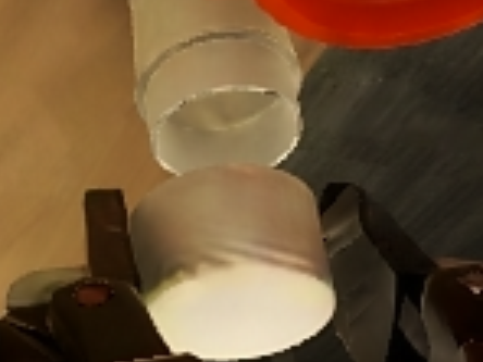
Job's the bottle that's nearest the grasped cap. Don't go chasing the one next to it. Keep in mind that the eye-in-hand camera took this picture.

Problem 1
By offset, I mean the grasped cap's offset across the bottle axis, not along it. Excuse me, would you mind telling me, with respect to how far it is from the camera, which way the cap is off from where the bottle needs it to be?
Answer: Too near the camera
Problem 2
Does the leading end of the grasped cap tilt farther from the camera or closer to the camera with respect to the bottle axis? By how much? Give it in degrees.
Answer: 0°
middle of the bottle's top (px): [226, 137]
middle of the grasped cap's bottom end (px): [221, 220]
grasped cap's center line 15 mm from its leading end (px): [233, 294]
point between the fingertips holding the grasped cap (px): [214, 228]
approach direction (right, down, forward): [-0.02, -0.80, 0.60]
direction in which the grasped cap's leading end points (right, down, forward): [-0.02, -0.80, 0.60]
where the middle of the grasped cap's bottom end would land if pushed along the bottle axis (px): [206, 125]
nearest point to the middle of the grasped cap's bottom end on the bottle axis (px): [242, 232]
